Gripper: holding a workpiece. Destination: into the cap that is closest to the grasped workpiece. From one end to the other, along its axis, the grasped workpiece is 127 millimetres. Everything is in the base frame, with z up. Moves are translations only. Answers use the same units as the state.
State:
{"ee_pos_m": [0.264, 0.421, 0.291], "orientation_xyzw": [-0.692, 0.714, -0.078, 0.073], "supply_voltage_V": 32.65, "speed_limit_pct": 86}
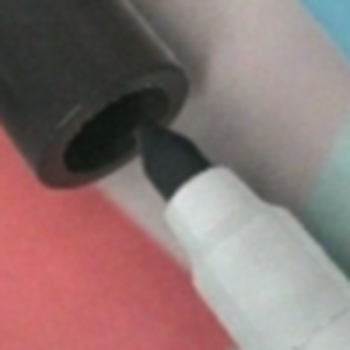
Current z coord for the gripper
0.291 m
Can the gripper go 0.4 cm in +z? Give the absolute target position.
[0.264, 0.421, 0.295]
